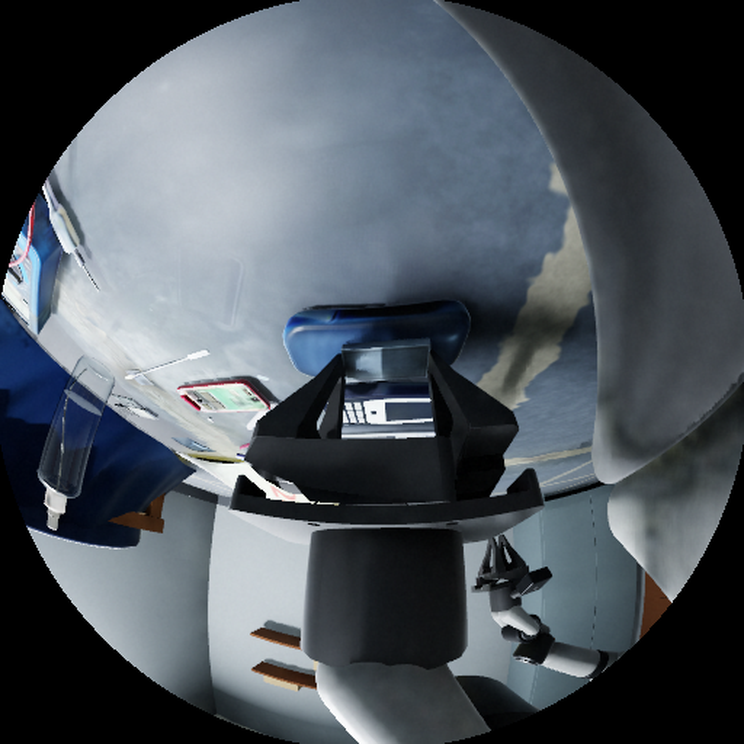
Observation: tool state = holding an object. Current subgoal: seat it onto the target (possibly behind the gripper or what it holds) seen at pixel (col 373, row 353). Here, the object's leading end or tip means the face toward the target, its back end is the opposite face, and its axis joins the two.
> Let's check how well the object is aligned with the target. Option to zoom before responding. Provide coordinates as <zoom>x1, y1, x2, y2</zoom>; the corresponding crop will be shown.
<zoom>240, 150, 590, 500</zoom>
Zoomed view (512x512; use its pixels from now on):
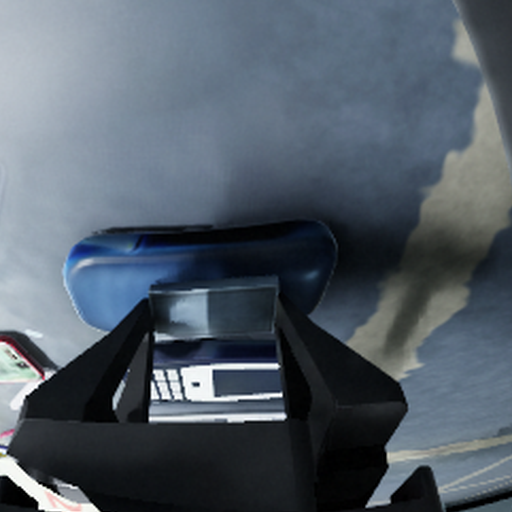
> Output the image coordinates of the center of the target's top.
(195, 298)
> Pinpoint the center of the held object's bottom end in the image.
(212, 305)
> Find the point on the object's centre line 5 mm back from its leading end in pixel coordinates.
(212, 314)
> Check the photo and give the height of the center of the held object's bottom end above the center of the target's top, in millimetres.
2.9 mm
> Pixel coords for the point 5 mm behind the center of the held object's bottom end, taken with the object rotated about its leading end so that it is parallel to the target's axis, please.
(212, 314)
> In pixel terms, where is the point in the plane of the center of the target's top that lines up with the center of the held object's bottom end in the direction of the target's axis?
(212, 299)
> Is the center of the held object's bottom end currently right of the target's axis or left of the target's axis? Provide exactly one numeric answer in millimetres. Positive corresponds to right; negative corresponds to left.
7.2
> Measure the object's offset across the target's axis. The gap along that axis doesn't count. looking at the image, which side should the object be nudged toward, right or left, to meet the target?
left
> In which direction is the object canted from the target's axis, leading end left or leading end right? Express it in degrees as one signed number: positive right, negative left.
0
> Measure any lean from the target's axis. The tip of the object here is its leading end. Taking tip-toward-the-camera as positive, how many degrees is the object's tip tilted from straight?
-6 degrees
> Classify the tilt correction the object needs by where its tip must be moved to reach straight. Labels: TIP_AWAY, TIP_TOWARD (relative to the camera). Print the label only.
TIP_TOWARD
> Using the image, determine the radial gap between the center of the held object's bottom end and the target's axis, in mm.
7.2 mm
